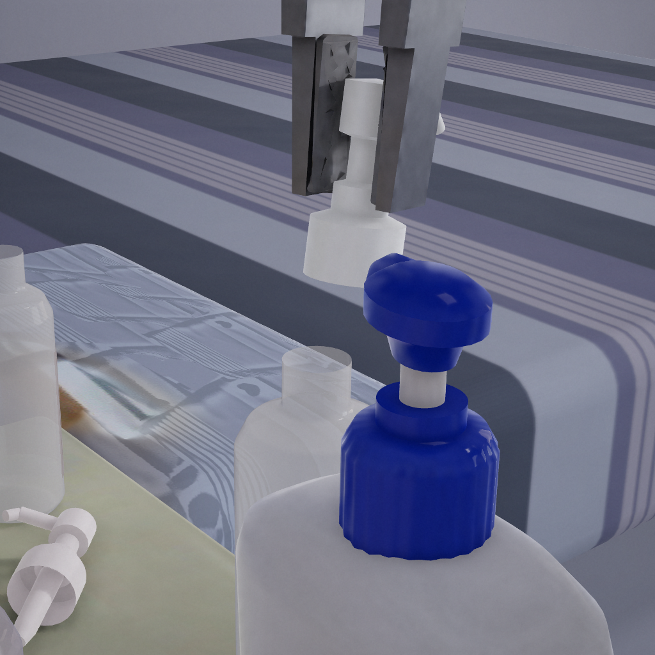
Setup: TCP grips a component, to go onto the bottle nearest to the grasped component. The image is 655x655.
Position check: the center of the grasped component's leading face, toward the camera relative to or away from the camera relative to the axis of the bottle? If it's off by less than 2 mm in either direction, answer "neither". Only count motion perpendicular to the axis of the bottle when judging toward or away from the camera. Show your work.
Lower end at [350, 279], bottle at [316, 404]
Gap along the axis ≈ 39.4 mm
Pushed straight on, it lands at [346, 416]
Its miss has a component of 11.9 px toward the camera
Scale that way ≈ 1.55 px/mm
Offset = 11.9 / 1.55 = 7.7 mm
=> Toward

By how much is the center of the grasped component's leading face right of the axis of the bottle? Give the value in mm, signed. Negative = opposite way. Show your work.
Lower end at [350, 279], bottle at [316, 404]
Gap along the axis ≈ 39.4 mm
Pushed straight on, it lands at [346, 416]
Its miss has a component of 31.1 px right
Scale that way ≈ 3.66 px/mm
Offset = 31.1 / 3.66 = 8.5 mm
=> 8.5

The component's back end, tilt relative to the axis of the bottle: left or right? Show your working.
Lower end at [350, 279]
50 mm back along its center line: [381, 85]
If it were straight, that would be at [355, 86]
The difference has a component of 26.4 px right
At about 4.03 px/mm, that's 26.4 / 4.03 = 6.6 mm
Its back end leans asin(6.6 / 50) = 8° that way, so its lower end points left
=> Right

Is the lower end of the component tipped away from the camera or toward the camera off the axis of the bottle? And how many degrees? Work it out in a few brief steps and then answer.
If it were straight, the component would be seen about 71° from end-on
It's seen about 81° from end-on
Its back end leans 81 - 71 = 10° away from the camera, so its lower end points toward the camera
=> Toward, 10°
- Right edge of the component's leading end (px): [398, 286]
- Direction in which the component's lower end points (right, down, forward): [-0.15, 0.97, 0.20]
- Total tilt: 12°
